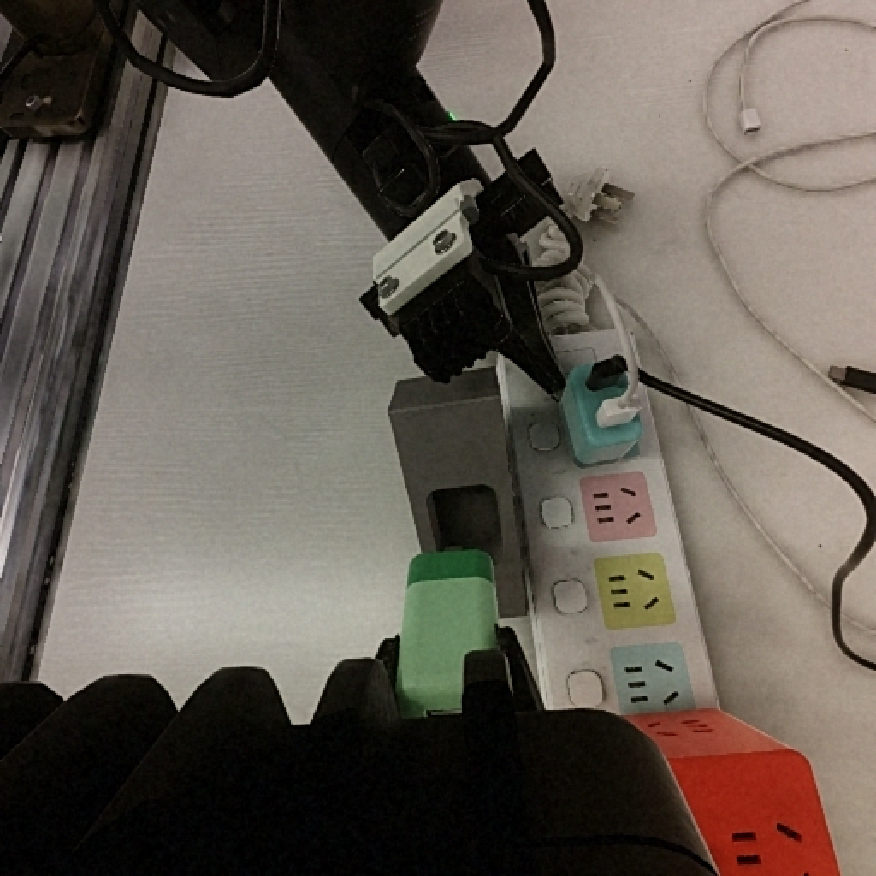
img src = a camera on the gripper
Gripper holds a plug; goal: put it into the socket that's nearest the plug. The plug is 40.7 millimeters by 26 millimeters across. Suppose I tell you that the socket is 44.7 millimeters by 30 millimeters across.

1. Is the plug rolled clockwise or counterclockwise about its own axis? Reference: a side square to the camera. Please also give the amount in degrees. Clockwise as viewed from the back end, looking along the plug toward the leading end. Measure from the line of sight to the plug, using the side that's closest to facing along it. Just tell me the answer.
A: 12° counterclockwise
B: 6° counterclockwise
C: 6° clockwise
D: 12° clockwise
B
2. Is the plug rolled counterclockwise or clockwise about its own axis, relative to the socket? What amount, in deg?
3° clockwise
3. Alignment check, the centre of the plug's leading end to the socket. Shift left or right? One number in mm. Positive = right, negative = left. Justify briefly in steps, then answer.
Leading end at [455, 561], socket at [466, 529]
Gap along the axis ≈ 37.8 mm
Pushed straight in, it lands at [456, 499]
Its miss has a component of 10.1 px left
Scale that way ≈ 2.33 px/mm
Offset = 10.1 / 2.33 = 4.3 mm
So: 4.3
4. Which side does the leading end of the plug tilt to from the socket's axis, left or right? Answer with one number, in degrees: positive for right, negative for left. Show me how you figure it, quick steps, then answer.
Leading end at [455, 561]
50 mm back along its center line: [456, 694]
If it were straight, that would be at [453, 693]
The difference has a component of 2.6 px right
At about 3.8 px/mm, that's 2.6 / 3.8 = 0.7 mm
Its back end leans asin(0.7 / 50) = 1° that way, so its leading end points left
So: -1
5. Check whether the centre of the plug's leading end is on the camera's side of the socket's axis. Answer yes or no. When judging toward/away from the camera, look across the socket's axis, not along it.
Yes
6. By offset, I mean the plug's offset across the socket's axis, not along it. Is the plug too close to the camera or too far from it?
Too close
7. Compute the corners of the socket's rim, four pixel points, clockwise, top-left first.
[423, 491], [494, 482], [505, 564], [440, 571]
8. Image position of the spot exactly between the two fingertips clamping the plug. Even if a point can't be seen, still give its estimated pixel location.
[451, 647]
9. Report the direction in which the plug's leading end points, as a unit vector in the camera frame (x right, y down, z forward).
[0.03, -0.48, 0.88]
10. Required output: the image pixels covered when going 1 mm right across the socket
2.3
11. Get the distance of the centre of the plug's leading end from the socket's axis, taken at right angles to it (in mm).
16.3
